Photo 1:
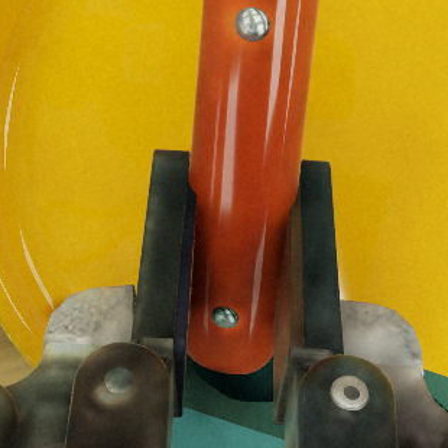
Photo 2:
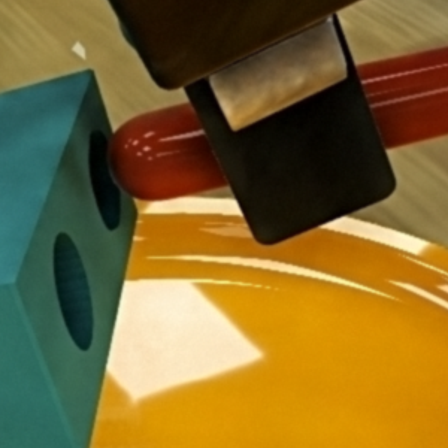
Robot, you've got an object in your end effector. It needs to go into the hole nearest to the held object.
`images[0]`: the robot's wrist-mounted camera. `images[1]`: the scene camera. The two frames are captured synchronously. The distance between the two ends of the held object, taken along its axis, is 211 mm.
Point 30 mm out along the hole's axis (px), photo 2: (302, 132)
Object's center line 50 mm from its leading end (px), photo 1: (248, 119)
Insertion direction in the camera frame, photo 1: [-0.24, 0.66, 0.71]
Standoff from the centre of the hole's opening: 0 mm
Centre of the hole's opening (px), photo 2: (105, 179)
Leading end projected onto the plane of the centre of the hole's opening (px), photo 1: (226, 364)
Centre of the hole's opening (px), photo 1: (242, 366)
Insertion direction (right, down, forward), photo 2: [-0.93, 0.18, 0.32]
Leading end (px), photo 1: (226, 363)
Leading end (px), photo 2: (108, 166)
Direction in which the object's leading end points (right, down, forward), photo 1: [-0.05, 0.77, 0.63]
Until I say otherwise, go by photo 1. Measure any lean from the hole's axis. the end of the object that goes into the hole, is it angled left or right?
right
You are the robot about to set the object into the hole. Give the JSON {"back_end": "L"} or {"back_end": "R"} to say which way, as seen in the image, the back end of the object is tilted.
{"back_end": "L"}
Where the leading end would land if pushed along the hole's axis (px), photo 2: (105, 167)
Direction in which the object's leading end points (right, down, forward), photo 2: [-0.97, 0.21, 0.10]
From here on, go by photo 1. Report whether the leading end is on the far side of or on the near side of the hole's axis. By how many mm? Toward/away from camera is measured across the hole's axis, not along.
Near side, 1 mm
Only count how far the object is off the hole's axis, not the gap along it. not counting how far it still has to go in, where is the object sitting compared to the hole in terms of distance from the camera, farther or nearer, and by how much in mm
nearer, 1 mm
